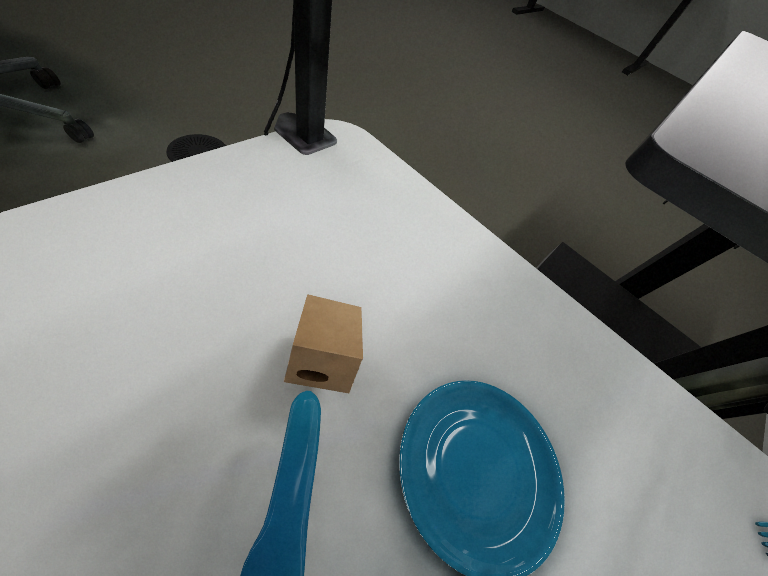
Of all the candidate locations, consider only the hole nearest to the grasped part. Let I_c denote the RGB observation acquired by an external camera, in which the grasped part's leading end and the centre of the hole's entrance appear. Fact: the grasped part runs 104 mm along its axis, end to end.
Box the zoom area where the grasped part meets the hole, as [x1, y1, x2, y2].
[190, 320, 380, 510]
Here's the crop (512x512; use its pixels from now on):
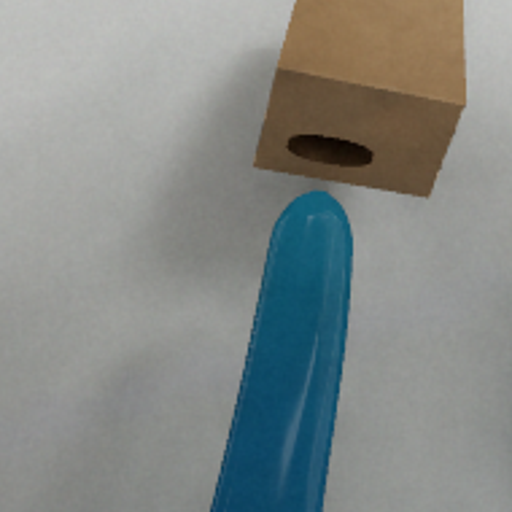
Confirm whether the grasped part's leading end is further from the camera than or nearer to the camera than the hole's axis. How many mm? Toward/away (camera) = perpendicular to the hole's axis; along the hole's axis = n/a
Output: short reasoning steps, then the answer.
Leading end at [319, 194], hole at [330, 150]
Gap along the axis ≈ 12.6 mm
Pushed straight in, it lands at [329, 135]
Its miss has a component of 15.0 px nearer to the camera
Scale that way ≈ 4.59 px/mm
Offset = 15.0 / 4.59 = 3.3 mm
So: 3.3 mm nearer
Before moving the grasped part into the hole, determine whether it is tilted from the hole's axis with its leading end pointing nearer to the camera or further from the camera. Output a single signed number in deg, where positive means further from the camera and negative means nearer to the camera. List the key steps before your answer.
Leading end at [319, 194]
30 mm back along its center line: [285, 402]
If it were straight, that would be at [285, 389]
The difference has a component of 14.7 px further from the camera
At about 5.2 px/mm, that's 14.7 / 5.2 = 2.8 mm
Its back end leans asin(2.8 / 30) = 5° that way, so its leading end points nearer to the camera
So: -5
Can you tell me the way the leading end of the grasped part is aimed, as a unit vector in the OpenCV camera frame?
[-0.07, -0.55, 0.83]
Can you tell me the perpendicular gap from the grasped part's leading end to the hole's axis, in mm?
3.3
